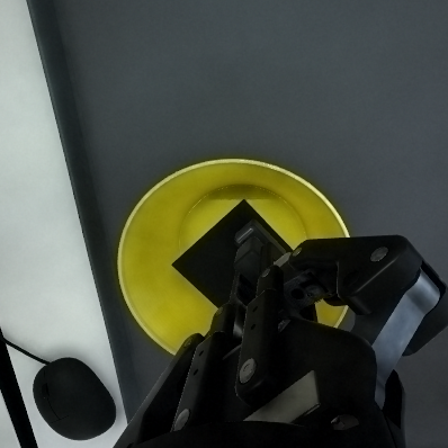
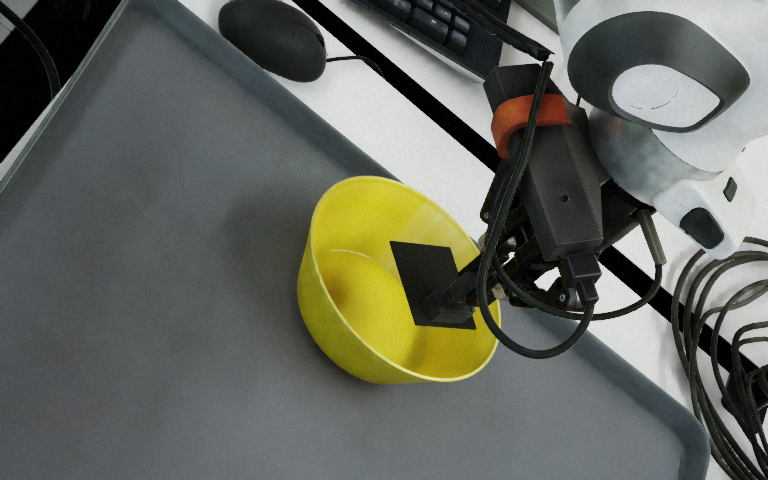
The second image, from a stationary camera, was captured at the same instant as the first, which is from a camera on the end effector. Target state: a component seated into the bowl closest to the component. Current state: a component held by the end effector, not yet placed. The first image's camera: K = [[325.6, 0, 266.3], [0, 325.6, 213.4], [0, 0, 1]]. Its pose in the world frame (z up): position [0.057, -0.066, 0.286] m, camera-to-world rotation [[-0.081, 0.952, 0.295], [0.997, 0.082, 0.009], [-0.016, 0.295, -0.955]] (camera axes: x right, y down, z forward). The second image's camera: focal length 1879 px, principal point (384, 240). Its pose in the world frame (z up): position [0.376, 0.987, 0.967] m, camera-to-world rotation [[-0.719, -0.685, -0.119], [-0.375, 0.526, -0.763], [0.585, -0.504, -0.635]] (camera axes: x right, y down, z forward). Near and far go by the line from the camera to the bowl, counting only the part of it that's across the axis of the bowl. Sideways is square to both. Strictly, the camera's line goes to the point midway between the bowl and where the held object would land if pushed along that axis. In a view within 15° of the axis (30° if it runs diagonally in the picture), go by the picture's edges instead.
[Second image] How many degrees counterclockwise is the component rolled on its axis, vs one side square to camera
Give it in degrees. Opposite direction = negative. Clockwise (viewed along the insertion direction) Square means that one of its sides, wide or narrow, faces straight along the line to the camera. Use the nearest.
-31
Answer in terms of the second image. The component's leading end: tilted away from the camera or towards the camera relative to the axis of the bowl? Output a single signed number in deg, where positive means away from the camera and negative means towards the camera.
0
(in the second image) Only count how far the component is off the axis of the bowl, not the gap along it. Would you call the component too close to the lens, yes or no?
No
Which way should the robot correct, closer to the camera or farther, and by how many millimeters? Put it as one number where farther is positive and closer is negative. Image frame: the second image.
-2.5 mm
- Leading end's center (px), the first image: (237, 262)
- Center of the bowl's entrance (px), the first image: (236, 278)
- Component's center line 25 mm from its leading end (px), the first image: (233, 279)
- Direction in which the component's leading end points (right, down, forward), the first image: [0.02, -0.28, 0.96]
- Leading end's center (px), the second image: (432, 286)
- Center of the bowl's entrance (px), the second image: (408, 275)
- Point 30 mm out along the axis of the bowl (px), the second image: (432, 255)
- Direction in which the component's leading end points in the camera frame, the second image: [-0.59, 0.50, 0.63]
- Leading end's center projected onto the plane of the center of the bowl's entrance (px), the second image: (424, 291)
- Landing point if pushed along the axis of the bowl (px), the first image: (238, 256)
